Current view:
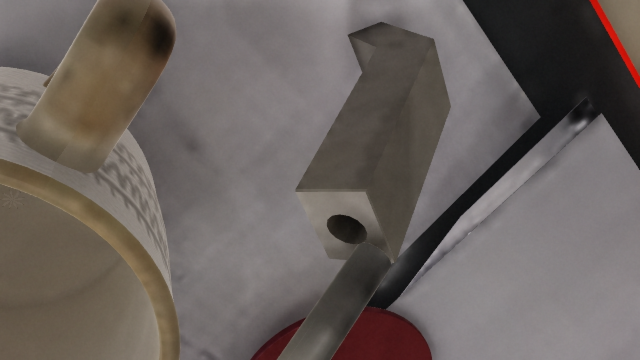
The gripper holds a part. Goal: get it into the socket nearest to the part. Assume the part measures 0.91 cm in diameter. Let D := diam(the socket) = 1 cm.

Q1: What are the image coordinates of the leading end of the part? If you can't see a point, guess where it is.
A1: (375, 253)
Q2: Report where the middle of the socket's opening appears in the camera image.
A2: (346, 229)
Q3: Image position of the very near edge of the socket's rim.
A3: (351, 217)
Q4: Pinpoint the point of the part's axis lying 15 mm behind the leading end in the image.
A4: (339, 306)
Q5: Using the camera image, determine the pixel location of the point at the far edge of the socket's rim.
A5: (342, 241)
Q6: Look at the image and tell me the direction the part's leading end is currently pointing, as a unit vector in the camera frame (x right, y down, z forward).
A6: [0.56, -0.71, 0.43]
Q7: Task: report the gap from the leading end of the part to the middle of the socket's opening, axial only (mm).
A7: 3
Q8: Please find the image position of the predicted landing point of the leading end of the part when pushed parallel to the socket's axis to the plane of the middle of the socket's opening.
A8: (379, 245)
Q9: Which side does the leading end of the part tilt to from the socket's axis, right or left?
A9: right
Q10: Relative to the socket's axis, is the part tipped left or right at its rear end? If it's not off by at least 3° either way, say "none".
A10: left
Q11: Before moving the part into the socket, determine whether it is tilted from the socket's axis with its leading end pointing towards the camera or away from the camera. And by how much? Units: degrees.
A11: 13° towards
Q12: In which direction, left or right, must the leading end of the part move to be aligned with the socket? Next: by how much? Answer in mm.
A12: 8 mm left
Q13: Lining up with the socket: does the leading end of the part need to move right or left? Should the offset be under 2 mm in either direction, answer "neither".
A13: left
